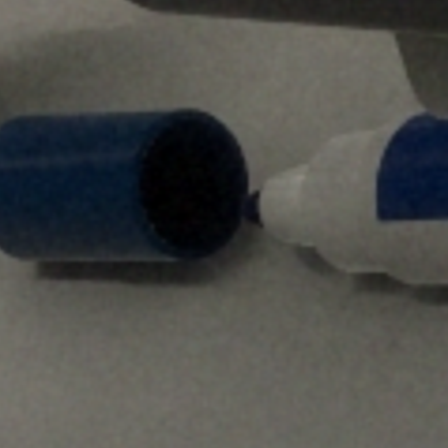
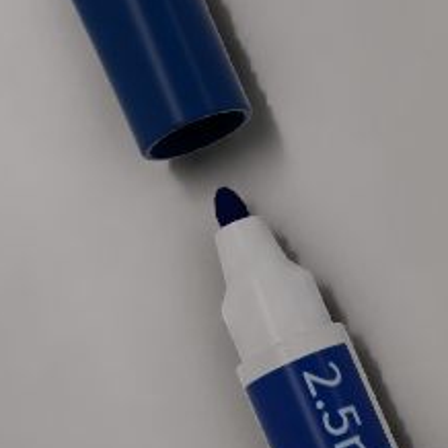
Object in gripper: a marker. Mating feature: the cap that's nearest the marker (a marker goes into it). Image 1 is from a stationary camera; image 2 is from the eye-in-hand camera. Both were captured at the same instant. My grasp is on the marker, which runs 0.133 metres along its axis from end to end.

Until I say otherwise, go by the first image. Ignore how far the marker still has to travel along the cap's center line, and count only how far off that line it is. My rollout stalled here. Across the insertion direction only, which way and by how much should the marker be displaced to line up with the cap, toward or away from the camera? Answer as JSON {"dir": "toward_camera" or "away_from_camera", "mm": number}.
{"dir": "toward_camera", "mm": 1}
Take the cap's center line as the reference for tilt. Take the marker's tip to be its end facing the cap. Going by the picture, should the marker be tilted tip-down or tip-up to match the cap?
tip-up
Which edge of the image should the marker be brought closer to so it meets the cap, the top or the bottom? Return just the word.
top
